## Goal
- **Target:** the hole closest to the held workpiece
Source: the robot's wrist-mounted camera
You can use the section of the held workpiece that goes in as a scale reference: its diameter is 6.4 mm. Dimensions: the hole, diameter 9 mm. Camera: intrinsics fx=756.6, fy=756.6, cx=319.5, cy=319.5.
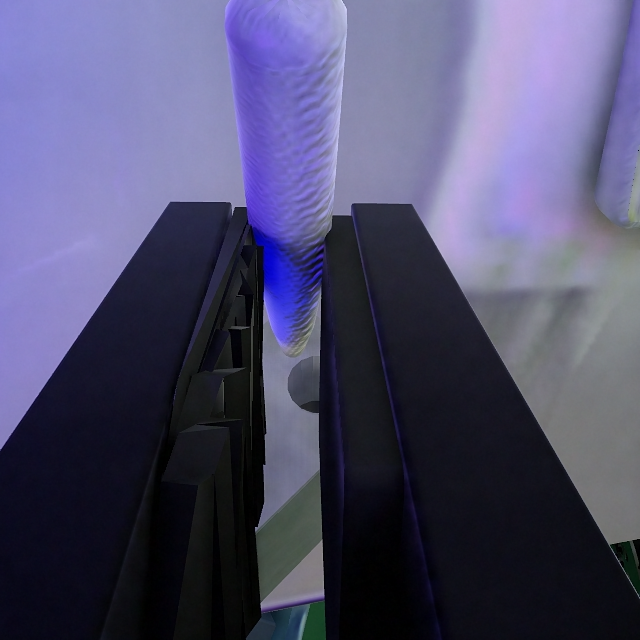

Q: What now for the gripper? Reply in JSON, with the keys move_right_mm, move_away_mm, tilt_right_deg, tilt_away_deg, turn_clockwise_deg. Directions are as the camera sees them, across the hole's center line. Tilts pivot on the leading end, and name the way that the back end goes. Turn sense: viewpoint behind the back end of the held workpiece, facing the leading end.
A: {"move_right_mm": 3.7, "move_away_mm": -3.7, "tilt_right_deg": -1, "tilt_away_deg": 7, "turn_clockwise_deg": 0}

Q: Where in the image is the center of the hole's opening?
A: (319,383)

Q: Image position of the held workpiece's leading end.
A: (292,348)

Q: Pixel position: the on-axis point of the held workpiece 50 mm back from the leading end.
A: (290,123)

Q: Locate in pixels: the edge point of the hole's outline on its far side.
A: (318,355)

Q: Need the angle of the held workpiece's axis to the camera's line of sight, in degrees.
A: 21°

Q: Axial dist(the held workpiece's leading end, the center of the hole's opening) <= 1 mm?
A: no

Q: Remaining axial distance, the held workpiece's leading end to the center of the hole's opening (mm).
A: 3.8 mm

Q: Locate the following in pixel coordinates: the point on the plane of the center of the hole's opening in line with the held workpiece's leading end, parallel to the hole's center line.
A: (293,360)

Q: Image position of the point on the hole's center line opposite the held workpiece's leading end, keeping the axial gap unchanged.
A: (319,372)

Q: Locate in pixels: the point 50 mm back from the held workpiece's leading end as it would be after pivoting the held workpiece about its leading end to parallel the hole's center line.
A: (283,64)
